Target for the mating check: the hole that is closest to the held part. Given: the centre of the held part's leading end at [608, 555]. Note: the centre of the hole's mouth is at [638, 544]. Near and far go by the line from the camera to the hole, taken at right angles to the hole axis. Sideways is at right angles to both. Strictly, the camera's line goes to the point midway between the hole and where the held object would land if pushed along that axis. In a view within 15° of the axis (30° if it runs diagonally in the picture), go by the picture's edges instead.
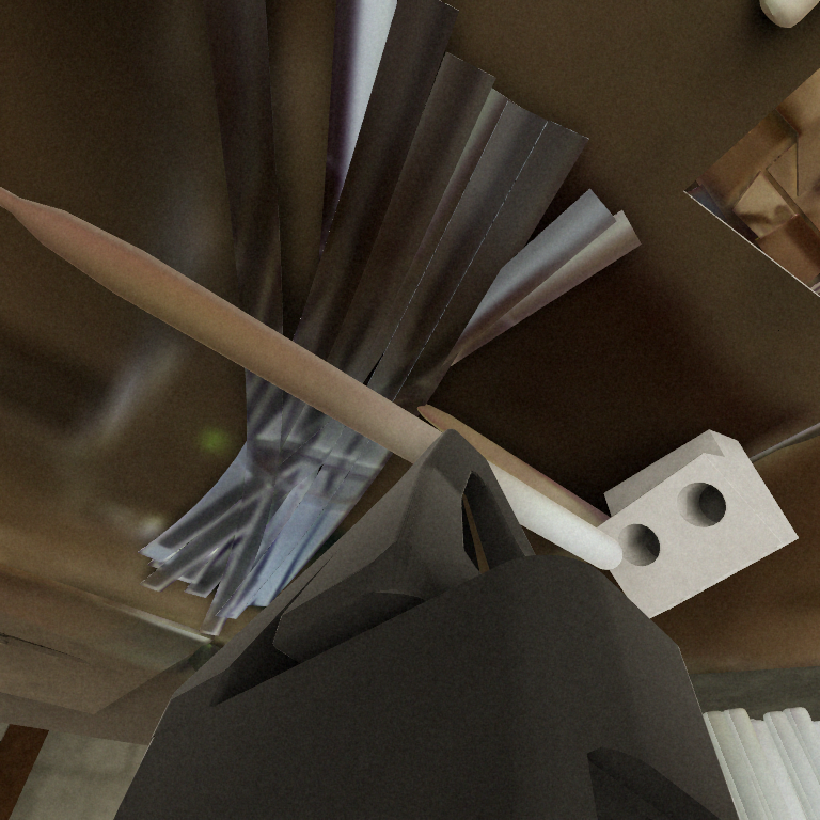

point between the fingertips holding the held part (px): [451, 460]
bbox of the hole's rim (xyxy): [617, 523, 659, 565]
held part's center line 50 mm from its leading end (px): [536, 512]
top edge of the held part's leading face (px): [606, 539]
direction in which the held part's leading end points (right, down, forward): [0.68, 0.43, 0.59]
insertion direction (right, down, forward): [0.70, 0.11, 0.70]
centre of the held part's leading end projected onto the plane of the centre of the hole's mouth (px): [643, 547]
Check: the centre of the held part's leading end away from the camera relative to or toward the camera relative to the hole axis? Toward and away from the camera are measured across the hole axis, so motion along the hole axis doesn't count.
toward
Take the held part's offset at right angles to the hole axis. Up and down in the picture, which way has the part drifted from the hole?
Down
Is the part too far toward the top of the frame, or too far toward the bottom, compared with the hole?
Too far toward the bottom
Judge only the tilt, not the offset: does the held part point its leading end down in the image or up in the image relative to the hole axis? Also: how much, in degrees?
down, 19°
